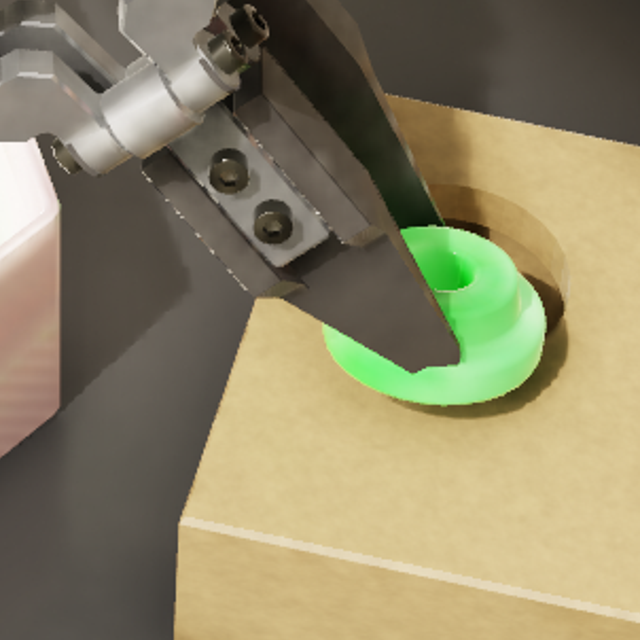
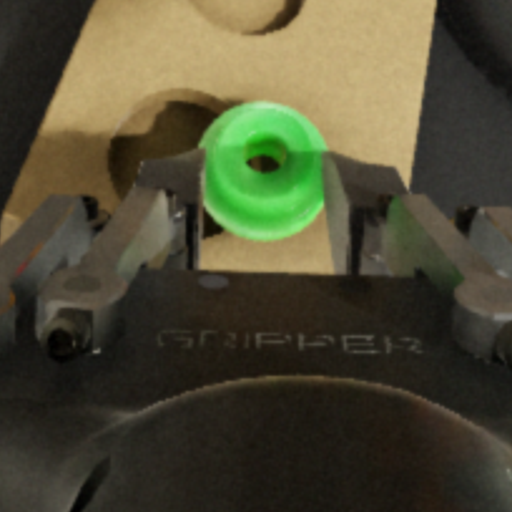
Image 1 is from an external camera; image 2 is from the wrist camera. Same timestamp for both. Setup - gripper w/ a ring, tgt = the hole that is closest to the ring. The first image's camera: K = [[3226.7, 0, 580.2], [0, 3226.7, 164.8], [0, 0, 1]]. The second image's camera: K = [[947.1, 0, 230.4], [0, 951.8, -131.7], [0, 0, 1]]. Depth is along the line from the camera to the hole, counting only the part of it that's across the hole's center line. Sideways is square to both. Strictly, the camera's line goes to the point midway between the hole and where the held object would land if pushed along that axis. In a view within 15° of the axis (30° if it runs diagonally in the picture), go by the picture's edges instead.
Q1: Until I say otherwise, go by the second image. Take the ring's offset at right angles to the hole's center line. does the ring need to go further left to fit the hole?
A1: yes

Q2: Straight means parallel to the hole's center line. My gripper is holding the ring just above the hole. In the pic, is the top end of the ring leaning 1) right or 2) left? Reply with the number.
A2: 2

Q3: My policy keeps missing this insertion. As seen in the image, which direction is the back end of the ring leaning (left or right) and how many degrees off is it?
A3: Left, 12 degrees

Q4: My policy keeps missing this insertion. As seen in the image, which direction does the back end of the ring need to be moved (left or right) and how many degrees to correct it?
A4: Right, 12 degrees
